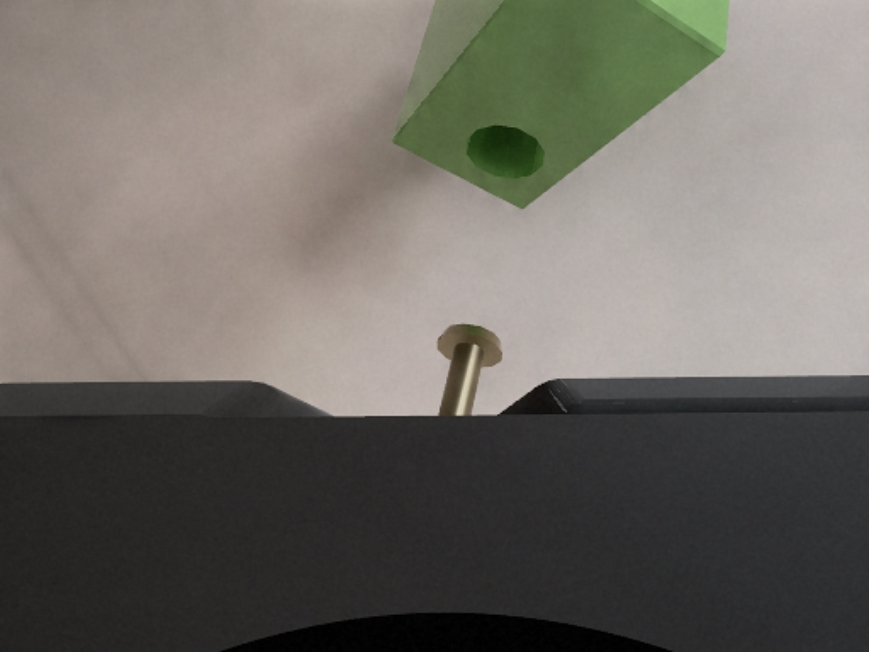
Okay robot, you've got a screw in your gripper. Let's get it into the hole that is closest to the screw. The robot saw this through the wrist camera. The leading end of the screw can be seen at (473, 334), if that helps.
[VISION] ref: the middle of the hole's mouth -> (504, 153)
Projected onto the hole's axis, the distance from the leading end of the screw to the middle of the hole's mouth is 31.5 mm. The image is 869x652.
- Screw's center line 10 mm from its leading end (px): (460, 391)
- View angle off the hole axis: 51°
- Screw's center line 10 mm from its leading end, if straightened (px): (459, 393)
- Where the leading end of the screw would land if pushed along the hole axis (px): (508, 172)
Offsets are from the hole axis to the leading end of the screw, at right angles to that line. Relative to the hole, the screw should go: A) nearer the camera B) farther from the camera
A
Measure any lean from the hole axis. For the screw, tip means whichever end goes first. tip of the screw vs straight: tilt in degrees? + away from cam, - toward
+5°
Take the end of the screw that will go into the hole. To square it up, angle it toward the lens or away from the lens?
Toward the lens
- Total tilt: 5°
